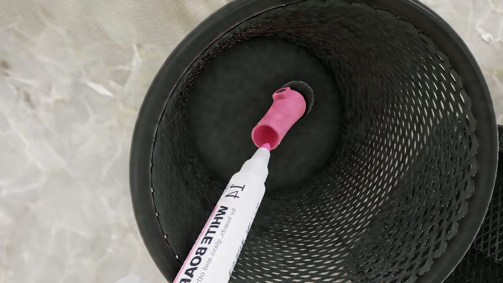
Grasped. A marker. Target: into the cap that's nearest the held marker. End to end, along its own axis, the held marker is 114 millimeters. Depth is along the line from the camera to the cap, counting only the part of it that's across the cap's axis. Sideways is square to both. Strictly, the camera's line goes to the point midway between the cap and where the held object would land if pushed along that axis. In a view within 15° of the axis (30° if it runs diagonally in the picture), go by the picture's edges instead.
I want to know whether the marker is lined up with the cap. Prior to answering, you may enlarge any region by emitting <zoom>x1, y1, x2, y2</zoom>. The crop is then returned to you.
<zoom>210, 100, 310, 200</zoom>
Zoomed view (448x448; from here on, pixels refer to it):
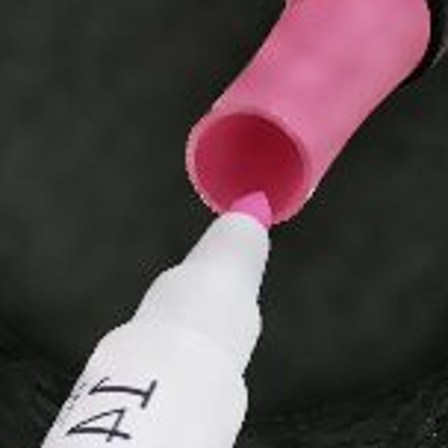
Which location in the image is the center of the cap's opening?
(248, 166)
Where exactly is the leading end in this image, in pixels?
(260, 195)
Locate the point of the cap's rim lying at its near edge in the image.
(279, 125)
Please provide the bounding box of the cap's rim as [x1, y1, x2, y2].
[194, 112, 304, 217]
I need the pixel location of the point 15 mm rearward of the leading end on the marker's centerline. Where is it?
(207, 305)
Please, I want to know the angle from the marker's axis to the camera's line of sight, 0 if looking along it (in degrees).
35
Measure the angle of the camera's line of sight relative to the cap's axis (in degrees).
30
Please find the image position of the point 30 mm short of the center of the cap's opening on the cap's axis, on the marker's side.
(105, 353)
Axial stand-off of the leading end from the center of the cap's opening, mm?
2.9 mm
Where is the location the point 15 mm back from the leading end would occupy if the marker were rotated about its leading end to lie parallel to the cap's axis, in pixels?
(196, 284)
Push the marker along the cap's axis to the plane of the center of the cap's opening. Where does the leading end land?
(271, 180)
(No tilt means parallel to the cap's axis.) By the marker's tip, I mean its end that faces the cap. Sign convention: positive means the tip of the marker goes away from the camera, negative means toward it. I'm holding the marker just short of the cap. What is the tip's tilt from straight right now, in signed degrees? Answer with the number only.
-4
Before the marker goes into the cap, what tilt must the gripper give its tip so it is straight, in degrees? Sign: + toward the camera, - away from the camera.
-4°
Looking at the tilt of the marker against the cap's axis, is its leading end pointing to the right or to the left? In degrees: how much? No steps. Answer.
6° left
